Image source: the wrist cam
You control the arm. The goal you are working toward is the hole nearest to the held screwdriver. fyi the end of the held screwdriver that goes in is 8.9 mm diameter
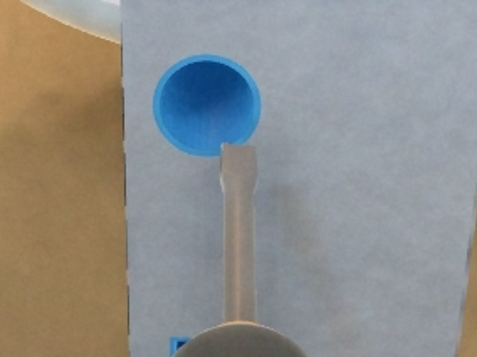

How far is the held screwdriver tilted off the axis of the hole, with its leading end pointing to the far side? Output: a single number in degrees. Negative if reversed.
1

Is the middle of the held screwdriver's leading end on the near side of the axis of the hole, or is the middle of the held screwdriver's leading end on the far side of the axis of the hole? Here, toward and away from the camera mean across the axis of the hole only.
Near side

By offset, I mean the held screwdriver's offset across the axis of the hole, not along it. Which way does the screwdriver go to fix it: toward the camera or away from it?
Away from the camera, 2.8 mm.

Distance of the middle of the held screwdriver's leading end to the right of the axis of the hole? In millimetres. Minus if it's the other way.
3.2

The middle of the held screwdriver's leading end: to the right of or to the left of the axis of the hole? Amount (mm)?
Right, 3.2 mm

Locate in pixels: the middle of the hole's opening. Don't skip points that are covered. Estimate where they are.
(206, 106)

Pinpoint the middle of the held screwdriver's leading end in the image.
(238, 148)

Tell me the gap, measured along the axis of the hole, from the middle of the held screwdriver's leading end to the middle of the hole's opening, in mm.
14.3 mm

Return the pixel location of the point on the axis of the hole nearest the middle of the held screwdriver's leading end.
(204, 173)
